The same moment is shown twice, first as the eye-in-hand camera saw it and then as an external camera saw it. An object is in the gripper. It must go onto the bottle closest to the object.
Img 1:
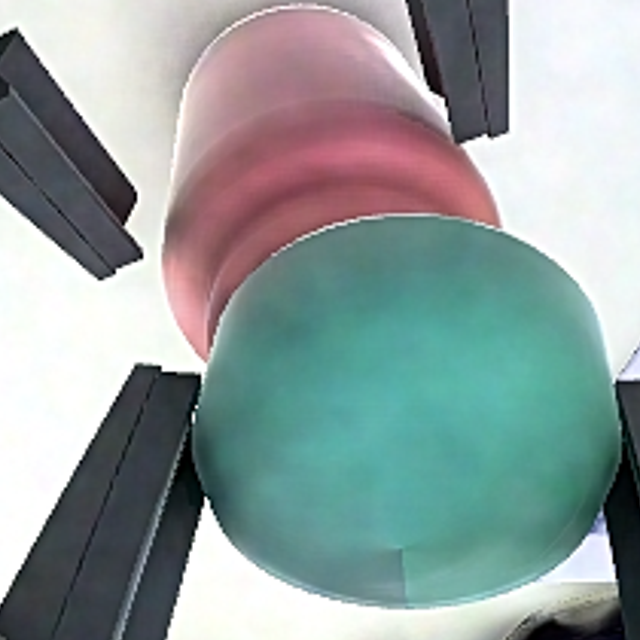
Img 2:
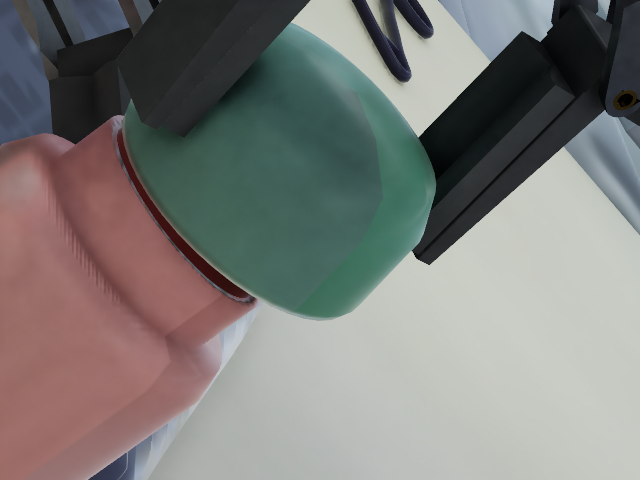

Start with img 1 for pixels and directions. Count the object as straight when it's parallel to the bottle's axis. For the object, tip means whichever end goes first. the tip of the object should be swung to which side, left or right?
left
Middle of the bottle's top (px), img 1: (353, 341)
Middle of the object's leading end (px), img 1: (408, 369)
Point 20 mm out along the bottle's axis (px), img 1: (369, 411)
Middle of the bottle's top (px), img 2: (186, 211)
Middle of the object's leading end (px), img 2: (240, 207)
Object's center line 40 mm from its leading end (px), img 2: (353, 94)
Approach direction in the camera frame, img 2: [-0.79, 0.57, 0.22]
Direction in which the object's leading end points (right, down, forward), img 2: [-0.66, 0.64, 0.39]
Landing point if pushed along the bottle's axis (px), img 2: (208, 230)
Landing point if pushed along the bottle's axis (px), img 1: (399, 337)
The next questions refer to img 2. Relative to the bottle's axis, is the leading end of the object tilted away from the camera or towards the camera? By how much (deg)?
Away, 10 degrees
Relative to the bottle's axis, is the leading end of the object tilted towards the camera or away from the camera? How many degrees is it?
Away, 10 degrees
